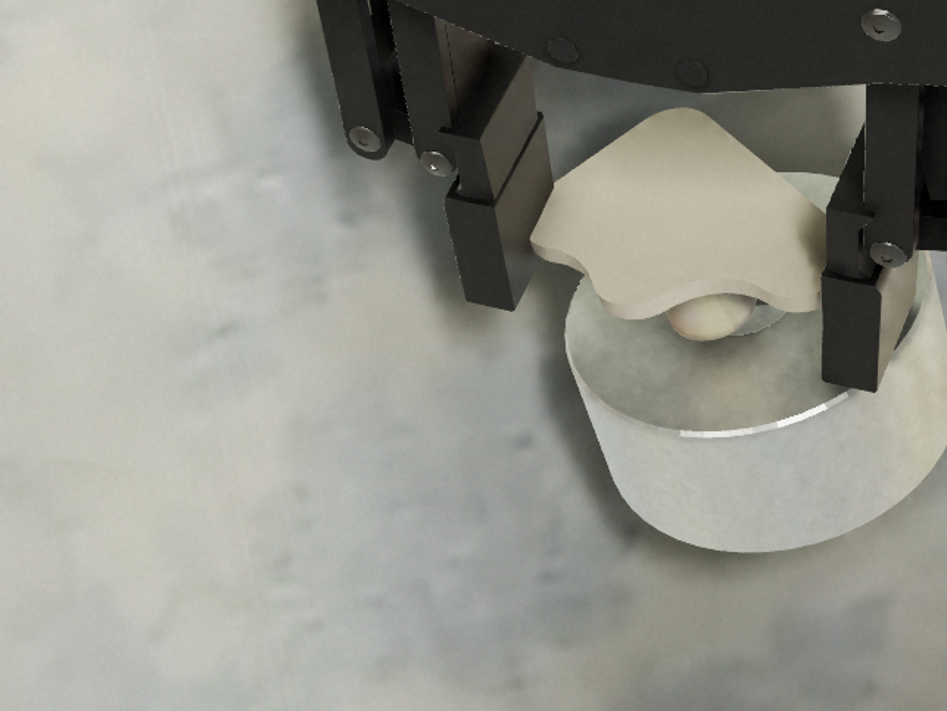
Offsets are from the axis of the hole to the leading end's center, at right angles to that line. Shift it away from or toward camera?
Away
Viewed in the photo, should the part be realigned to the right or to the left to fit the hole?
Right
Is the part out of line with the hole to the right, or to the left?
left
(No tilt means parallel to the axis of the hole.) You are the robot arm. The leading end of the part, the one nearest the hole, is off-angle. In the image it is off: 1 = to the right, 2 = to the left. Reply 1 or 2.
1
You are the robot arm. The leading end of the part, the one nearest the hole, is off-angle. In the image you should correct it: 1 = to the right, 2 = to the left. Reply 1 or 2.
2
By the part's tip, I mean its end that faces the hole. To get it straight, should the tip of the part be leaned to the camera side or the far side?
Lean it 3° to the camera side.
